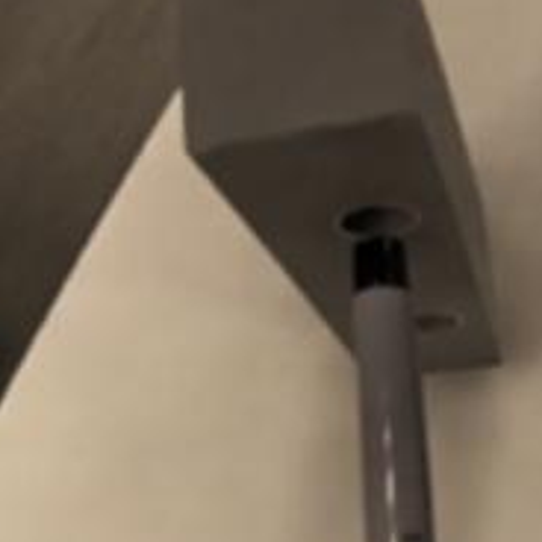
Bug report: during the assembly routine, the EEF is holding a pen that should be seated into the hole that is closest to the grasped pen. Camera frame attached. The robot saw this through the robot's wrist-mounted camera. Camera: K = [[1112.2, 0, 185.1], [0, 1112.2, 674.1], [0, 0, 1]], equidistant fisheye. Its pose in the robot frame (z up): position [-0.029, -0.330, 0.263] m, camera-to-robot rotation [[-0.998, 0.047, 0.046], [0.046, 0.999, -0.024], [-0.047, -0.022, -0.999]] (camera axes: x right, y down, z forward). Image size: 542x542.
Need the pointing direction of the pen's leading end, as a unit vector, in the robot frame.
[-0.01, -1.00, 0.00]
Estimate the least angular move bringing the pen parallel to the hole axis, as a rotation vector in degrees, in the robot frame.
[0, 0, 1]
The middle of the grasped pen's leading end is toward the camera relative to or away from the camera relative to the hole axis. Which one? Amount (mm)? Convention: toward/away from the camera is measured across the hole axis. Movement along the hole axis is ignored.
away, 2.3 mm
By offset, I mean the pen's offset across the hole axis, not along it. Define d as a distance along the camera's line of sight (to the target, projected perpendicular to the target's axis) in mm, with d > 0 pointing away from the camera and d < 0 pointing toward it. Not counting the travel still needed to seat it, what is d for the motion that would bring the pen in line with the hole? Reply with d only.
-2.3
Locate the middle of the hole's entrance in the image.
(378, 221)
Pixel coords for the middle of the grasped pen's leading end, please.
(378, 244)
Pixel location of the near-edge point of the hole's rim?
(376, 205)
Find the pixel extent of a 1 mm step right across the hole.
6.1
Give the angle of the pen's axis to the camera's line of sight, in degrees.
67°
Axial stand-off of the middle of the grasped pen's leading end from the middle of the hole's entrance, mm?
3.2 mm
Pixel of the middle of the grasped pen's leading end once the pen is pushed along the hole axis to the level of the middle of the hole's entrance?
(376, 227)
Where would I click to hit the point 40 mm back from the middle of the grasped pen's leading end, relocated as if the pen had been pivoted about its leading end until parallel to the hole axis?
(399, 481)
